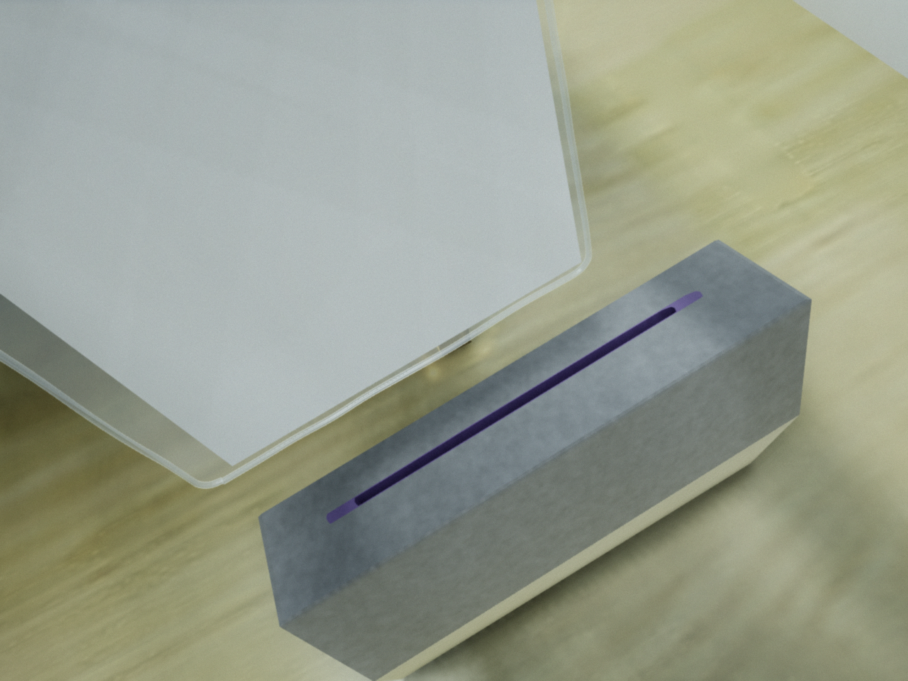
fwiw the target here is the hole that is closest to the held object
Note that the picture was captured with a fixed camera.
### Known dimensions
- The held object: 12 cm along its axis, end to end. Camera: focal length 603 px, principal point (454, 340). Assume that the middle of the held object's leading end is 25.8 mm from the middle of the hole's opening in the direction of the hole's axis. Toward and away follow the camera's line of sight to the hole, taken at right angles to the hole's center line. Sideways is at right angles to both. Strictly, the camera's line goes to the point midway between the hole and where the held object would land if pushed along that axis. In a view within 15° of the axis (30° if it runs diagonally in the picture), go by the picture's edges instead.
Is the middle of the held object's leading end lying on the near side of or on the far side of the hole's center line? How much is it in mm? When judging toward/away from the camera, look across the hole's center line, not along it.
3.9 mm to the near side
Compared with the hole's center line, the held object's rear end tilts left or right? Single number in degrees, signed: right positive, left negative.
1
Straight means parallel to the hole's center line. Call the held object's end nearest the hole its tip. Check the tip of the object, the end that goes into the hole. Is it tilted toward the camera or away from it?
Away from it
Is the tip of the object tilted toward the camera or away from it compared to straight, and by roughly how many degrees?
Away from the camera, 6°
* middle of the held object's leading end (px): (406, 377)
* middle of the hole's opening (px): (517, 403)
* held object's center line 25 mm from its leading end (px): (342, 280)
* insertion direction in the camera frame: [0.34, 0.64, 0.69]
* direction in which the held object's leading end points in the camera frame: [0.29, 0.57, 0.77]
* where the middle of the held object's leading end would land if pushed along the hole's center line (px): (456, 454)
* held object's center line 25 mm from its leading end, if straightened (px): (336, 270)
